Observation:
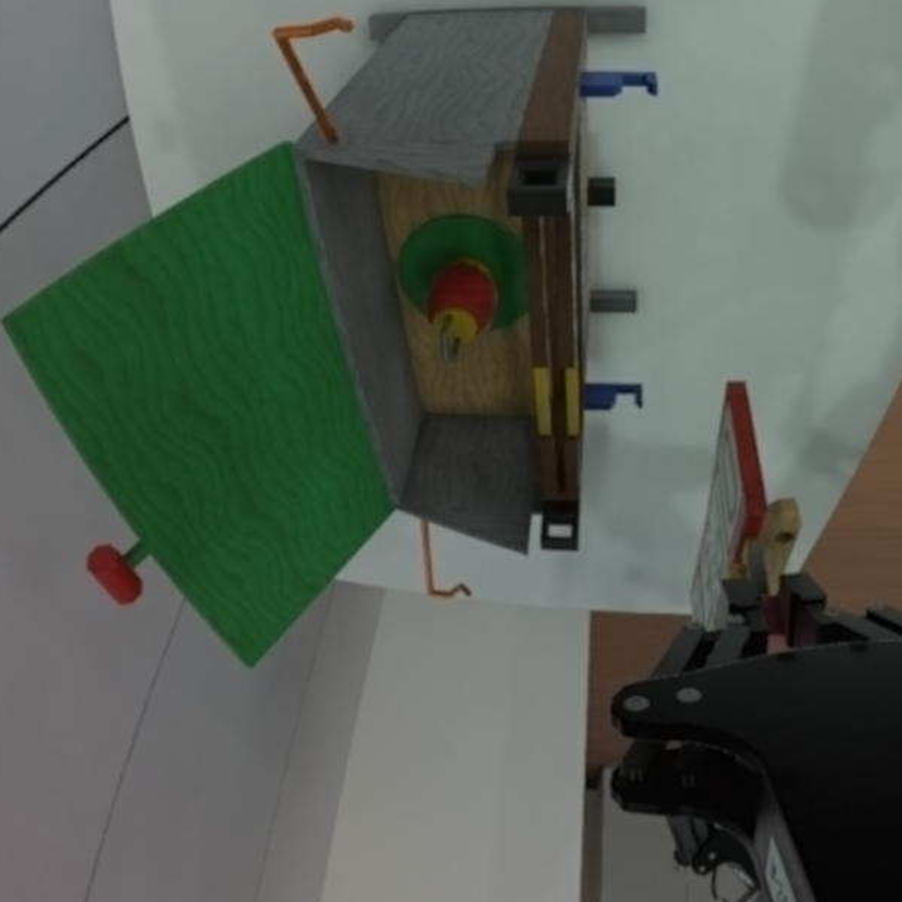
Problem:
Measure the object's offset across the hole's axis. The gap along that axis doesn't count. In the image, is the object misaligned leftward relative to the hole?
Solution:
Yes
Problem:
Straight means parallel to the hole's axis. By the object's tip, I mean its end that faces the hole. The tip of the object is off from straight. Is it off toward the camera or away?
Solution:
toward
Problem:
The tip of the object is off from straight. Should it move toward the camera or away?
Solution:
away
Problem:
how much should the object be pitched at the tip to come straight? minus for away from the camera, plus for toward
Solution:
-9°
